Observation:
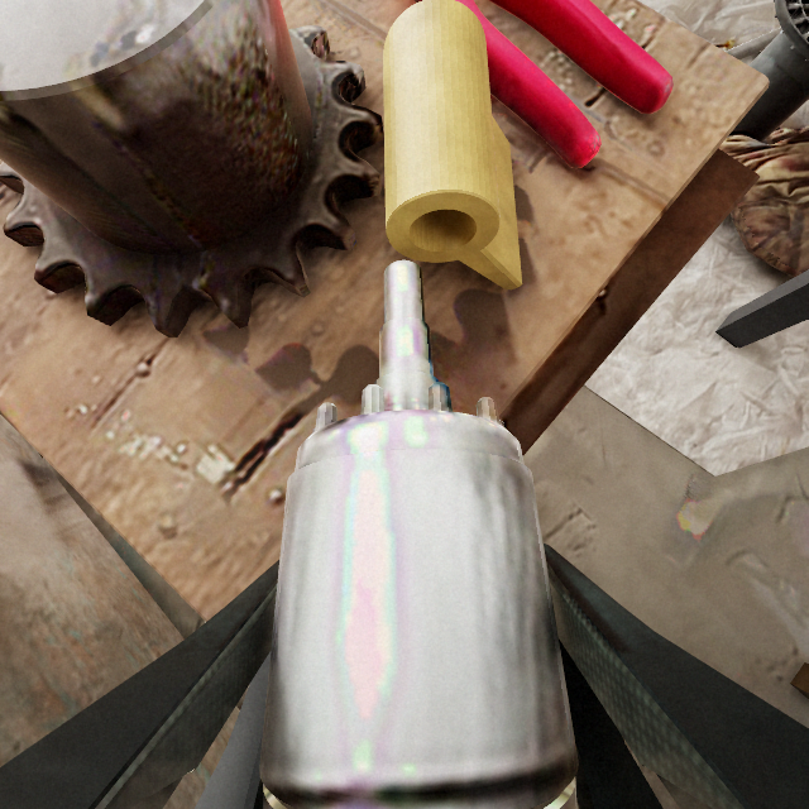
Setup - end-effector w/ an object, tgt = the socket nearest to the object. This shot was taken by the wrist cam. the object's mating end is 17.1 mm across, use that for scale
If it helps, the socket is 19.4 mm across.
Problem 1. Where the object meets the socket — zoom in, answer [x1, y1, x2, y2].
[200, 160, 600, 560]
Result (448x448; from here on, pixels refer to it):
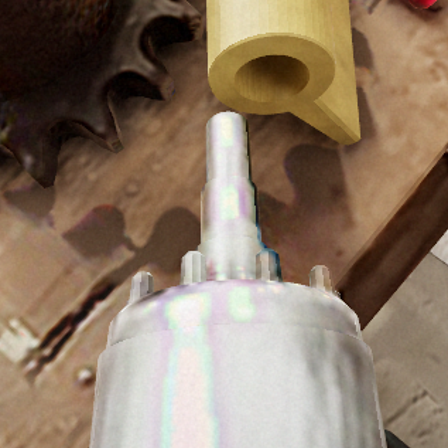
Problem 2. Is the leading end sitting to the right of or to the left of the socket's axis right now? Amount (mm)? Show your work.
Leading end at (227, 125), socket at (271, 80)
Gap along the axis ≈ 9.8 mm
Pushed straight in, it lands at (226, 91)
Its miss has a component of 45.0 px left
Scale that way ≈ 3.82 px/mm
Offset = 45.0 / 3.82 = 11.8 mm
Answer: Left, 11.8 mm
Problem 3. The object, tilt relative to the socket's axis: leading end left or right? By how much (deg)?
Left, 1°
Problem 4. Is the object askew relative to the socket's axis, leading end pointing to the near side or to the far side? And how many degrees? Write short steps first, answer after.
If it were straight, the object would be seen about 60° from end-on
It's seen about 47° from end-on
Its tail end leans 60 - 47 = 13° to the near side, so its leading end points to the far side
Answer: Far side, 13°
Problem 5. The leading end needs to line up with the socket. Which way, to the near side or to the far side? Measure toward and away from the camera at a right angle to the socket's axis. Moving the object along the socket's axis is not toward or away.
Near side
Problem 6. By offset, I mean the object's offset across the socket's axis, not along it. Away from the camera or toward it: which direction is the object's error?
Away from the camera.
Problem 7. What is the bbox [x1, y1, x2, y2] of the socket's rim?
[233, 54, 309, 102]
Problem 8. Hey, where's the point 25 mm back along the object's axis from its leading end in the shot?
(230, 206)
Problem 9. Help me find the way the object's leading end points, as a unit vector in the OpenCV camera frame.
[-0.03, -0.91, 0.42]
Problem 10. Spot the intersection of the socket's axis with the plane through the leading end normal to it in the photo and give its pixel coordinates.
(272, 115)
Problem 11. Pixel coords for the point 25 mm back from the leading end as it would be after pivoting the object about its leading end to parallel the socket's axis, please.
(229, 216)
